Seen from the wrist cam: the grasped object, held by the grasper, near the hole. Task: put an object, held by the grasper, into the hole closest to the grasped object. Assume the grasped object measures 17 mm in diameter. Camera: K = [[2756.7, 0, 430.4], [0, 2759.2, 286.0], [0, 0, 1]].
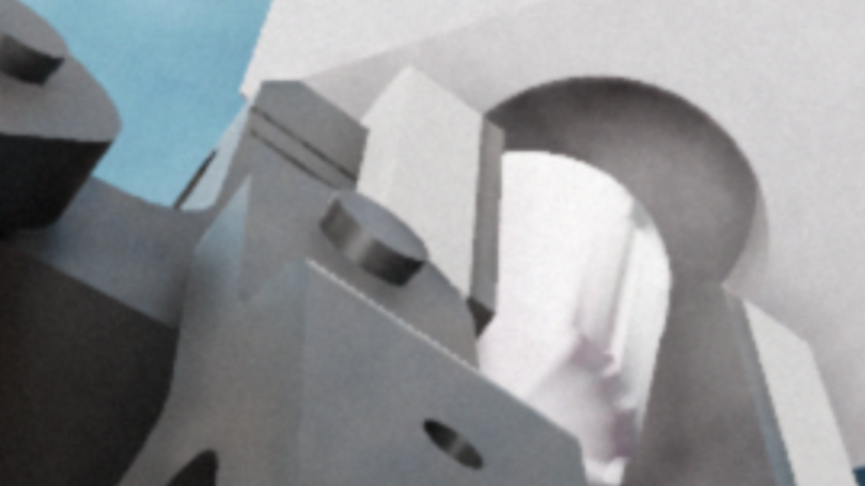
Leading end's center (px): (531, 276)
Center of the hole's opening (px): (594, 244)
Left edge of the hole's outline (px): (419, 250)
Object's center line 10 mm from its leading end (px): (514, 357)
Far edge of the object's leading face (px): (538, 395)
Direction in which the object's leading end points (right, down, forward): [0.13, -0.48, 0.87]
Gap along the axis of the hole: 0.5 cm
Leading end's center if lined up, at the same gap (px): (596, 271)
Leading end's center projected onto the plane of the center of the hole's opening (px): (531, 249)

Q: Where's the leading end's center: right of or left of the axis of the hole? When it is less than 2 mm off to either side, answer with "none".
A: Left

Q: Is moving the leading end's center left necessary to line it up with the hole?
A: No

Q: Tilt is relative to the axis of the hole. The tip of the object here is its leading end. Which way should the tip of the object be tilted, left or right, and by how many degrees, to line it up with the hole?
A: Left, 6 degrees

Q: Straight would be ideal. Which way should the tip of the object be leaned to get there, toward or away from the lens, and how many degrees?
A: Away from the lens, 9°
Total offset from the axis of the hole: 0.4 cm
